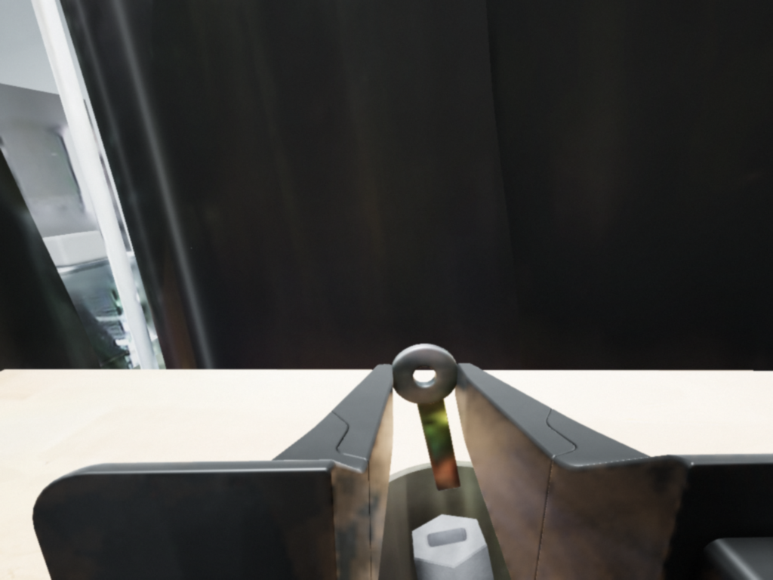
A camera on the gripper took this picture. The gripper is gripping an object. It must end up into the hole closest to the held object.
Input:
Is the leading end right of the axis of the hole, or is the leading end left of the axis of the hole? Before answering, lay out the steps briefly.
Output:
Leading end at [449, 488], hole at [447, 537]
Gap along the axis ≈ 18.5 mm
Pushed straight in, it lands at [459, 544]
Its miss has a component of 11.3 px right
Scale that way ≈ 2.96 px/mm
Offset = 11.3 / 2.96 = 3.8 mm
Answer: Right
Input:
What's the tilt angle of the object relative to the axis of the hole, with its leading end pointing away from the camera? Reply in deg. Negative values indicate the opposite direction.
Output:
+23
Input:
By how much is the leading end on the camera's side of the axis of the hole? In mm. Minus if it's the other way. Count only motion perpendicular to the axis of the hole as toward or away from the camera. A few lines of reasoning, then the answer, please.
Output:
Leading end at [449, 488], hole at [447, 537]
Gap along the axis ≈ 18.5 mm
Pushed straight in, it lands at [459, 544]
Its miss has a component of 9.0 px toward the camera
Scale that way ≈ 1.96 px/mm
Offset = 9.0 / 1.96 = 4.6 mm
Answer: +4.6
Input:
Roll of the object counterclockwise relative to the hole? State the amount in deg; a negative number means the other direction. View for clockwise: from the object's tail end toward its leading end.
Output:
-3
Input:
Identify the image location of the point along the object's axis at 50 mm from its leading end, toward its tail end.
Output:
[421, 363]
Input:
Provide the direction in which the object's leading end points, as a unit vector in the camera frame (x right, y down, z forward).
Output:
[0.22, 0.91, 0.36]
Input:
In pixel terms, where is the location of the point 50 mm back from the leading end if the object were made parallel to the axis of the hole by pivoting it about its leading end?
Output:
[420, 340]
